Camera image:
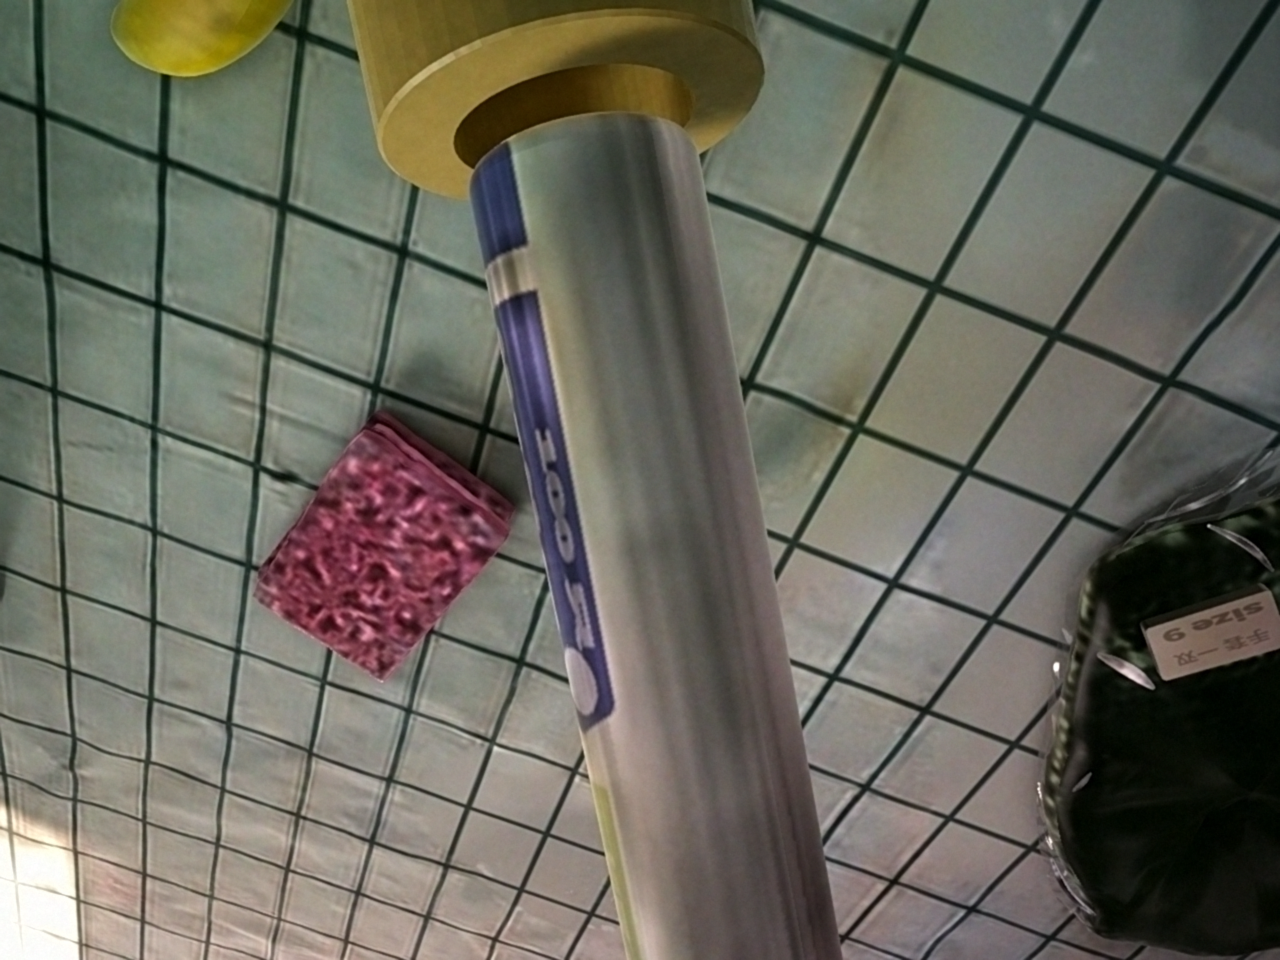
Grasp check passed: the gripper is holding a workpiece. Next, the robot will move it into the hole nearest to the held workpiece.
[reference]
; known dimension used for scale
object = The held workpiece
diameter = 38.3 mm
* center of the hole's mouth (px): (575, 131)
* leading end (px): (580, 157)
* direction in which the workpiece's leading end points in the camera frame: [-0.19, -0.98, -0.06]
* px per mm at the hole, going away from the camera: 2.4
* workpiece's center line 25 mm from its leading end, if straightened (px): (610, 306)
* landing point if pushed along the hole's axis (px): (570, 107)
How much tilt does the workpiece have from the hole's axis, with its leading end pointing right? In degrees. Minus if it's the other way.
0.5
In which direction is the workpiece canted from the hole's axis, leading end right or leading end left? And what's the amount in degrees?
0.5° right
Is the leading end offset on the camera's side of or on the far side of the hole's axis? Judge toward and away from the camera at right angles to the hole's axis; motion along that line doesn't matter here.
camera's side
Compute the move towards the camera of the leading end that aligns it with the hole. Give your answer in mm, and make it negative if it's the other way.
-9.3
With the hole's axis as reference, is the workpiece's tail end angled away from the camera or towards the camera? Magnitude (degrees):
0.8° away
